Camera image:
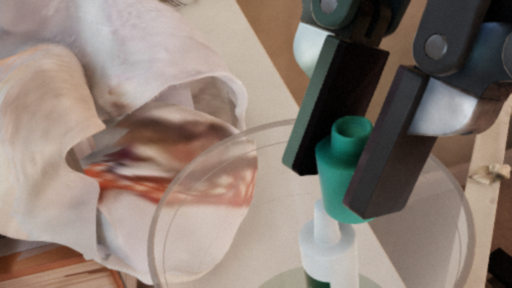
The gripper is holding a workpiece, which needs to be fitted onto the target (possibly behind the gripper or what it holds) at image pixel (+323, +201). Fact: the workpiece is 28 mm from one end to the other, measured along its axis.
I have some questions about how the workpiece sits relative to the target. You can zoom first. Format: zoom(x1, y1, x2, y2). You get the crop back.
zoom(290, 110, 440, 260)
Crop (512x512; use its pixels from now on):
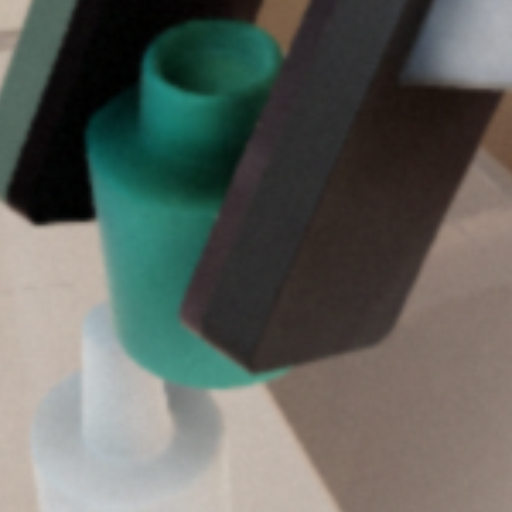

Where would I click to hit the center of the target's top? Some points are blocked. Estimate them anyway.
[115, 312]

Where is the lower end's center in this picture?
[221, 314]

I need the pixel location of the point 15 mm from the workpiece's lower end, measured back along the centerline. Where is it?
[216, 181]

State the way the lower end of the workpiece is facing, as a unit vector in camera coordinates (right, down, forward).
[0.14, 0.76, 0.64]

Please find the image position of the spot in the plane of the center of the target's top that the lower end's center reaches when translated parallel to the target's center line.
[222, 337]

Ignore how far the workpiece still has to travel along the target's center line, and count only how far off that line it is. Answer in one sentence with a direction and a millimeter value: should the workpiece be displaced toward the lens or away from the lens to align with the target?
It should be displaced 3.4 mm away from the lens.

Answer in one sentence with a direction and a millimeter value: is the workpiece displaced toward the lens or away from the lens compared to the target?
It is displaced 3.4 mm toward the lens.

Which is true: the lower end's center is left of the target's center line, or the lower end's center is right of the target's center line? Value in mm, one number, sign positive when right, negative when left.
8.9

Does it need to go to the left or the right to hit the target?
left
